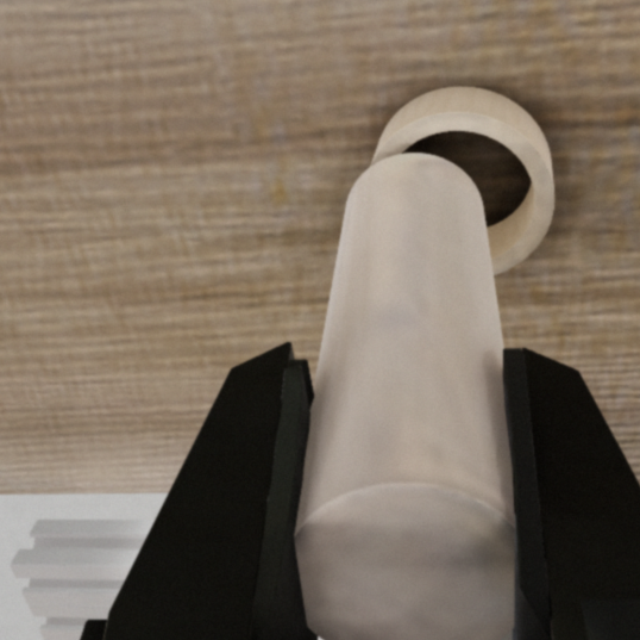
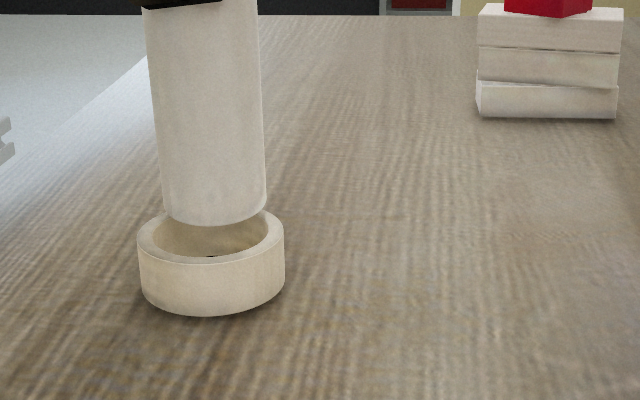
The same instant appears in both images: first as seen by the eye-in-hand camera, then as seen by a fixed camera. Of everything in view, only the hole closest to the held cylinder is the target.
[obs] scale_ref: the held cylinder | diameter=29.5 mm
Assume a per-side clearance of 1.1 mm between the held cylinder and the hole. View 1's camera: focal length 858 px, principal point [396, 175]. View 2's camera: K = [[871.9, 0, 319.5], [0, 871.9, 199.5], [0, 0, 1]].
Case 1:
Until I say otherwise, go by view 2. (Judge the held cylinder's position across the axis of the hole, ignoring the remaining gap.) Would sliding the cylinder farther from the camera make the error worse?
Yes
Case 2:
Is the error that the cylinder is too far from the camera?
Yes
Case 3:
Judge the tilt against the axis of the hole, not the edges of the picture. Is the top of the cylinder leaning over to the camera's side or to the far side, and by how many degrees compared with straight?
To the camera's side, 6 degrees.
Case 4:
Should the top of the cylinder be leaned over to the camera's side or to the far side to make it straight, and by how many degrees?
To the far side, 6 degrees.
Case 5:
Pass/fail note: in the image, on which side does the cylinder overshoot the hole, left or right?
Right
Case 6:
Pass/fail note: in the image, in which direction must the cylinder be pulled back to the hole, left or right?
Left
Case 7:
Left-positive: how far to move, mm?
2.0 mm
